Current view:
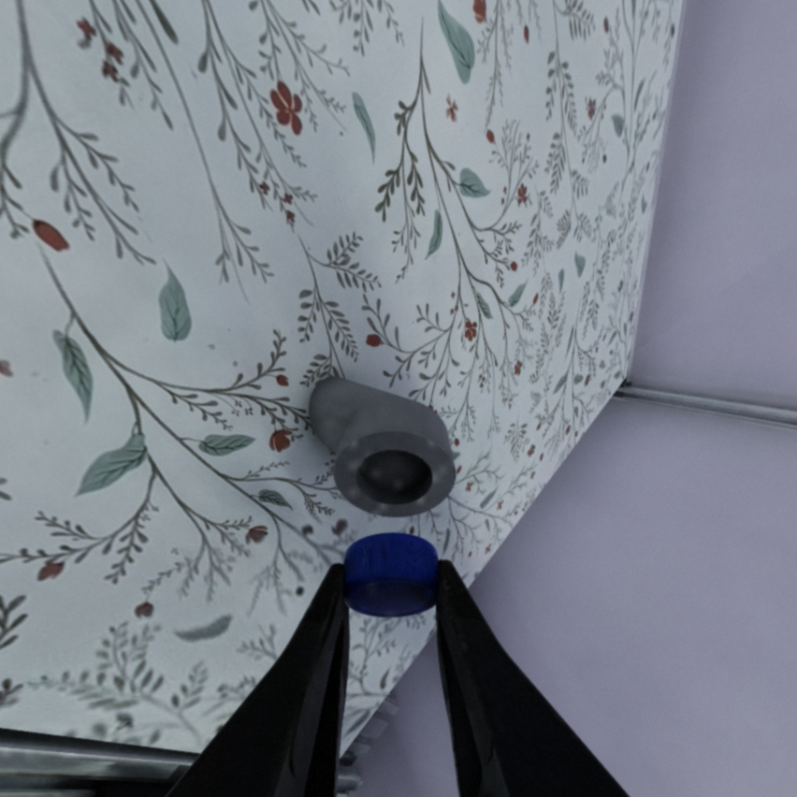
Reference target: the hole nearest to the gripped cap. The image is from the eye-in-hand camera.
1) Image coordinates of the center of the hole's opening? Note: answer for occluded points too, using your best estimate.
[393, 479]

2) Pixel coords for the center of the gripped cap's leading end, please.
[390, 558]

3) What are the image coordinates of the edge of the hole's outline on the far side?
[392, 504]

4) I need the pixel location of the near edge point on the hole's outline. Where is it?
[394, 450]

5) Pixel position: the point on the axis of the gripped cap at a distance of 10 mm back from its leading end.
[391, 591]

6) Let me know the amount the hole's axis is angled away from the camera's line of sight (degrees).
46

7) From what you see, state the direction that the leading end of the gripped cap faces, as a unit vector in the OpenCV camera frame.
[-0.01, -0.63, 0.78]

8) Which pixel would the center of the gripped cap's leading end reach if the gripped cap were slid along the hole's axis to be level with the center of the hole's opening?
[393, 480]

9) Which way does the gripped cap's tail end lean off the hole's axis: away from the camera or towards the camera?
away

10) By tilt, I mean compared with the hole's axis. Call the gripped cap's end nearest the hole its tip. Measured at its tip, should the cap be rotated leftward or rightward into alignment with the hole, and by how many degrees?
Rightward, 4°

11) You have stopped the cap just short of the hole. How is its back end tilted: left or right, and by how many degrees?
Right, 4°

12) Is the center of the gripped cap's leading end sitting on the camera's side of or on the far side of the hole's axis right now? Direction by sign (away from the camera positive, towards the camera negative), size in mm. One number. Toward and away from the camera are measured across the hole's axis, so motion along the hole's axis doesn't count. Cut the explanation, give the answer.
0.6
